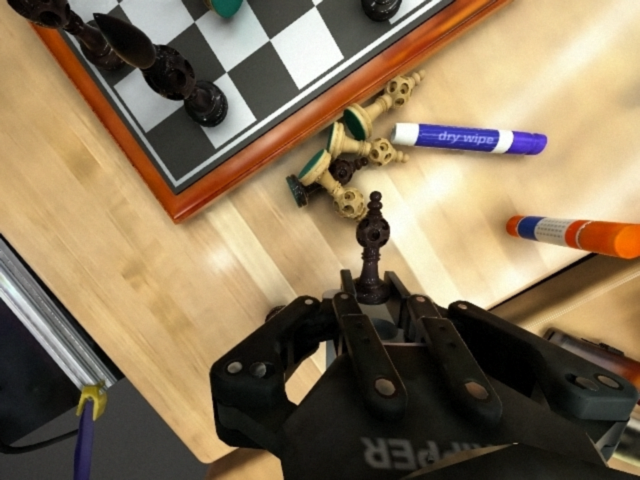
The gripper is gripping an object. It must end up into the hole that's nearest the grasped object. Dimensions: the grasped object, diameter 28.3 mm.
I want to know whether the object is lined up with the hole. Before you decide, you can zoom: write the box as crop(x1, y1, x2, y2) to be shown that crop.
crop(250, 150, 520, 420)
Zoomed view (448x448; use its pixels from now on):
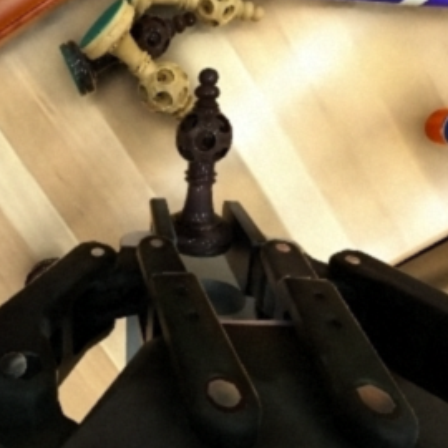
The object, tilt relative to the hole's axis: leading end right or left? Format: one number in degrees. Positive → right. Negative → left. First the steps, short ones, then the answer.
Leading end at [196, 241]
50 mm back along its center line: [203, 119]
If it were straight, that would be at [201, 118]
The difference has a component of 2.1 px right
At about 2.68 px/mm, that's 2.1 / 2.68 = 0.8 mm
Its tail end leans asin(0.8 / 50) = 1° that way, so its leading end points left
Final answer: -1
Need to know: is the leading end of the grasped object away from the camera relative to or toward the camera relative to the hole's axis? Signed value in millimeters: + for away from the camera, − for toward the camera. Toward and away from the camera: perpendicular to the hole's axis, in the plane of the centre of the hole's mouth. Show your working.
Leading end at [196, 241], hole at [210, 295]
Gap along the axis ≈ 26.5 mm
Pushed straight in, it lands at [193, 301]
Its miss has a component of 8.2 px toward the camera
Scale that way ≈ 1.25 px/mm
Offset = 8.2 / 1.25 = 6.6 mm
Final answer: -6.6
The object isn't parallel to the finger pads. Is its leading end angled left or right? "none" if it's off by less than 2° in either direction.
none
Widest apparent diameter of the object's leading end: 71 px
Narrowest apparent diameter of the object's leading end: 30 px
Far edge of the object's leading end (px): [197, 227]
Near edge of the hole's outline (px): [210, 315]
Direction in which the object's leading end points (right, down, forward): [-0.01, 0.98, 0.21]
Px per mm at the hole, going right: 2.4
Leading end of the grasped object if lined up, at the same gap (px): [213, 237]
